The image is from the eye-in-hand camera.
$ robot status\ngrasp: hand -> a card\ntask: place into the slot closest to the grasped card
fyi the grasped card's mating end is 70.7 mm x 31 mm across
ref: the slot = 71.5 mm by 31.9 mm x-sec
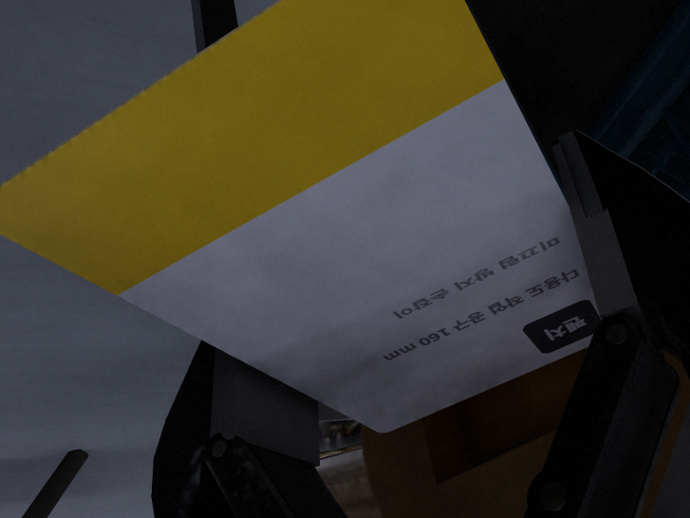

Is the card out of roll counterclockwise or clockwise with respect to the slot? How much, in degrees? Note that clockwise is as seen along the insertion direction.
0°
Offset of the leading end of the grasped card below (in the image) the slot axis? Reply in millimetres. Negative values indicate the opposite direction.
-10.5
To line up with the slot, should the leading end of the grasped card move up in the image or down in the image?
Down
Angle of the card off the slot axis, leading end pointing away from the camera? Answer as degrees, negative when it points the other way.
3
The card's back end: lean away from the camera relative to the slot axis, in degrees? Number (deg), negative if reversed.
-3
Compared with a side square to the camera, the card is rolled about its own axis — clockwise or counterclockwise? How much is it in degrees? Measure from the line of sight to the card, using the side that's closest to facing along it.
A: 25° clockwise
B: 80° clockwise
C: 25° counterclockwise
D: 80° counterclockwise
A
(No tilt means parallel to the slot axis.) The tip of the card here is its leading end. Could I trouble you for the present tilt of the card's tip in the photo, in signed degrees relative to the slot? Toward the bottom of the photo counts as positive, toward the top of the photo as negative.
+12°
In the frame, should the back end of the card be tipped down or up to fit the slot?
down
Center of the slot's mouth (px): x=517, y=389
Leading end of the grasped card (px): x=485, y=336
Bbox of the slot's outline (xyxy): [412, 285, 650, 484]
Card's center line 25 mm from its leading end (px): x=443, y=293
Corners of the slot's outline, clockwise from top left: x=412, y=390, x=604, y=285, x=650, y=387, x=436, y=484
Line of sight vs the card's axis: 35°
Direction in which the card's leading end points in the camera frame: [0.43, 0.43, 0.80]
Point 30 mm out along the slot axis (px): x=461, y=370
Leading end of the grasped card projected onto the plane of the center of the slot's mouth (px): x=525, y=353
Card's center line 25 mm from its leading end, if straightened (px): x=430, y=311
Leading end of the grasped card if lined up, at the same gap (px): x=476, y=375
